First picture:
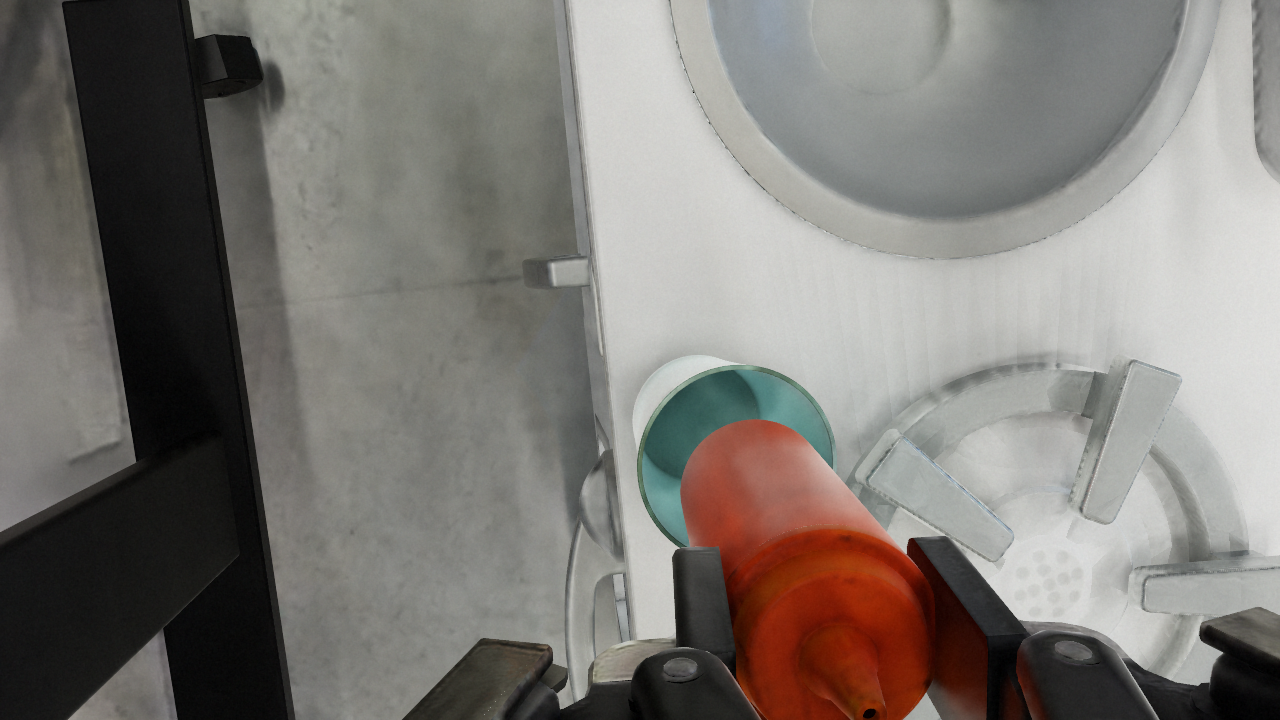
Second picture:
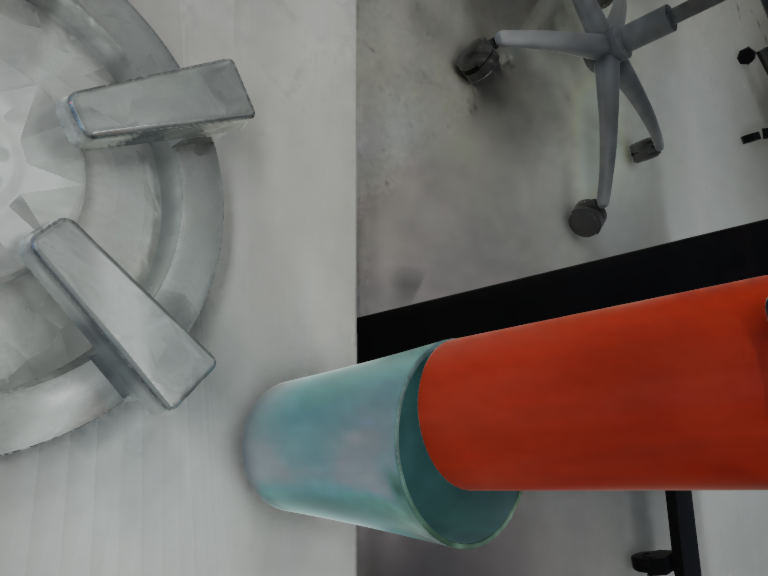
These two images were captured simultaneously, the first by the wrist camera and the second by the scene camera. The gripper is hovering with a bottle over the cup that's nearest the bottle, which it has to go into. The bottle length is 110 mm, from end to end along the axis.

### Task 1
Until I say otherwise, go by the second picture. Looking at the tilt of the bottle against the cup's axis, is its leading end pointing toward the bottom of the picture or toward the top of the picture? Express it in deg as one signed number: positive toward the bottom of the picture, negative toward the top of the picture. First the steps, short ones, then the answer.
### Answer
Leading end at [463, 413]
50 mm back along its center line: [689, 389]
If it were straight, that would be at [683, 397]
The difference has a component of 8.3 px toward the top of the picture
At about 5.76 px/mm, that's 8.3 / 5.76 = 1.4 mm
Its tail end leans asin(1.4 / 50) = 2° that way, so its leading end points toward the bottom of the picture
Answer: 2

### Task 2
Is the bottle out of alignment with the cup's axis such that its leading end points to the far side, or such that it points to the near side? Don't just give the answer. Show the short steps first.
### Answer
If it were straight, the bottle would be seen about 50° from end-on
It's seen about 54° from end-on
Its tail end leans 54 - 50 = 4° to the far side, so its leading end points to the near side
Answer: near side

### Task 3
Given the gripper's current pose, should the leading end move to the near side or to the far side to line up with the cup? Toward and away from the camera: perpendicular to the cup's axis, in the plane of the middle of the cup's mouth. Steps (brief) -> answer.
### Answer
The second picture: leading end at [463, 413], cup at [468, 439]
The first picture: leading end at [753, 490], cup at [738, 465]
Let g be the gap along the axis, d the offset away from the second picture's camera, and s the offset downward in the second picture
s ≈ -6.0 mm
In the second picture it looks -0.8 mm out along the axis: 0.77 g + 0.64 d + 0.02 s = -0.8
In the first picture it looks -1.1 mm across the axis (right is positive): -0.85 d + 0.53 s = -1.1
Solving: g = 1.2 mm, d = -2.4 mm
Answer: far side
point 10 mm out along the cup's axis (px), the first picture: [746, 475]
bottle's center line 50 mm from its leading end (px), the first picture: [789, 563]
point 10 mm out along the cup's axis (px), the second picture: [503, 438]
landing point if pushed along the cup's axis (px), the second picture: [459, 413]
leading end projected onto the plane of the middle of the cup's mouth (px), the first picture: [752, 489]

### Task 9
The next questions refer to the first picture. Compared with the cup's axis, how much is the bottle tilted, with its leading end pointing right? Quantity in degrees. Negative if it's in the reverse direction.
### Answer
3

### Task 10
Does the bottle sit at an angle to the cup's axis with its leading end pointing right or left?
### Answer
right
